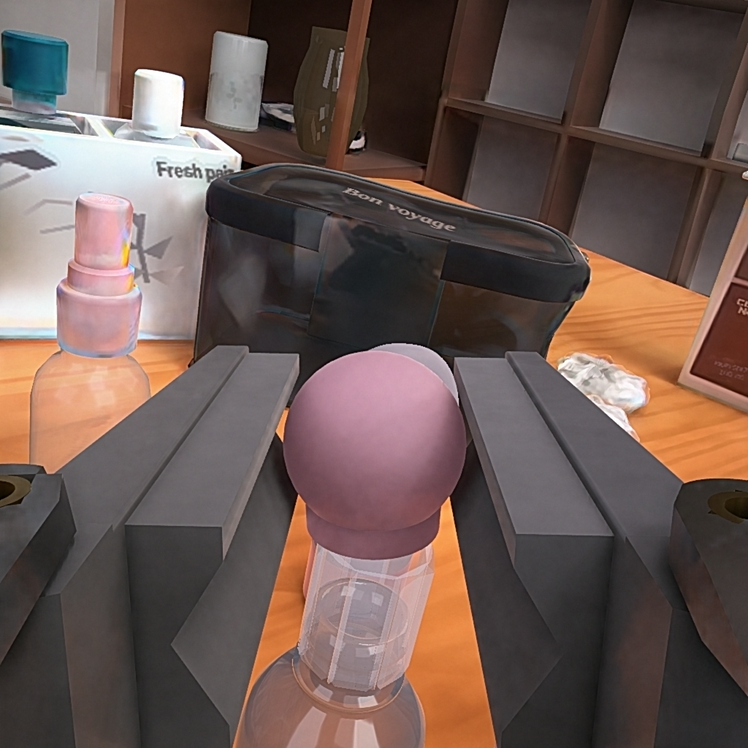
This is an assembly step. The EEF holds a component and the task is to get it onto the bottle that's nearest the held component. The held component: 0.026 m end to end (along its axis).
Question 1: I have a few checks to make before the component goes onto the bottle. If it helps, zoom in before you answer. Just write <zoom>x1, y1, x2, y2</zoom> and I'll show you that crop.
<zoom>200, 260, 630, 690</zoom>
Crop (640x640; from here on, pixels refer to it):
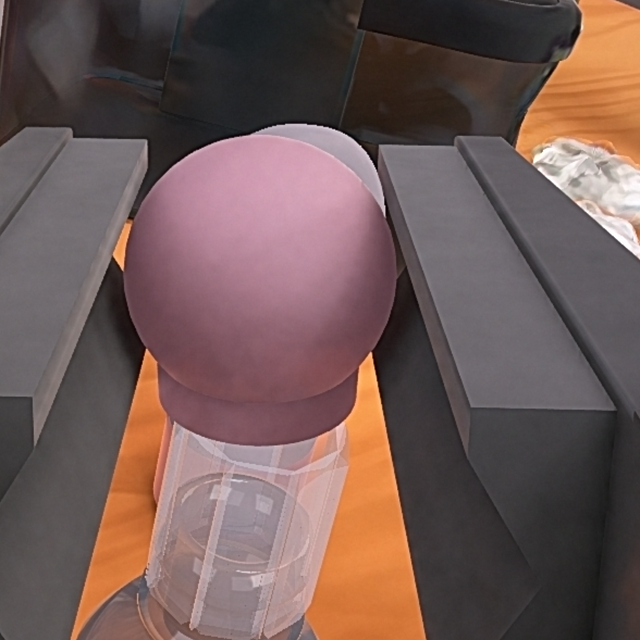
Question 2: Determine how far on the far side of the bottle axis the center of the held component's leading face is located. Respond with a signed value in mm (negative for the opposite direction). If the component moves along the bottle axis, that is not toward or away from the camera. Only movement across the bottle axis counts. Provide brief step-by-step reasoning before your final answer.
Lower end at (257, 392), bottle at (264, 419)
Gap along the axis ≈ 4.8 mm
Pushed straight on, it lands at (248, 432)
Its miss has a component of 16.3 px nearer to the camera
Scale that way ≈ 5.91 px/mm
Offset = 16.3 / 5.91 = 2.8 mm
So: -2.8
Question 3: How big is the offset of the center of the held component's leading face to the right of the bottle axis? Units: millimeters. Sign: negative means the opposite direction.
-1.3
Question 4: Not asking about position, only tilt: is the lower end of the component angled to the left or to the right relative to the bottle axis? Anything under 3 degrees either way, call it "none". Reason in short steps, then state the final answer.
Lower end at (257, 392)
20 mm back along its center line: (261, 201)
If it were straight, that would be at (299, 210)
The difference has a component of 39.1 px to the left
At about 11.0 px/mm, that's 39.1 / 11.0 = 3.6 mm
Its rear end leans asin(3.6 / 20) = 10° that way, so its lower end points to the right
So: right
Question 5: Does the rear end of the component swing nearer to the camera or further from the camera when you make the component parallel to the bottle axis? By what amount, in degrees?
2 degrees nearer
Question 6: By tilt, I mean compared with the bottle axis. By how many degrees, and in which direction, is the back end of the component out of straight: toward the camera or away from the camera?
2°, away from the camera
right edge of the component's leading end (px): (356, 400)
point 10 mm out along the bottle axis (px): (283, 336)
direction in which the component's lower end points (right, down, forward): [-0.02, 0.94, 0.34]
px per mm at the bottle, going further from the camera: 5.8
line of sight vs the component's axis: 59 degrees
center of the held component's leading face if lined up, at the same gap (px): (273, 379)
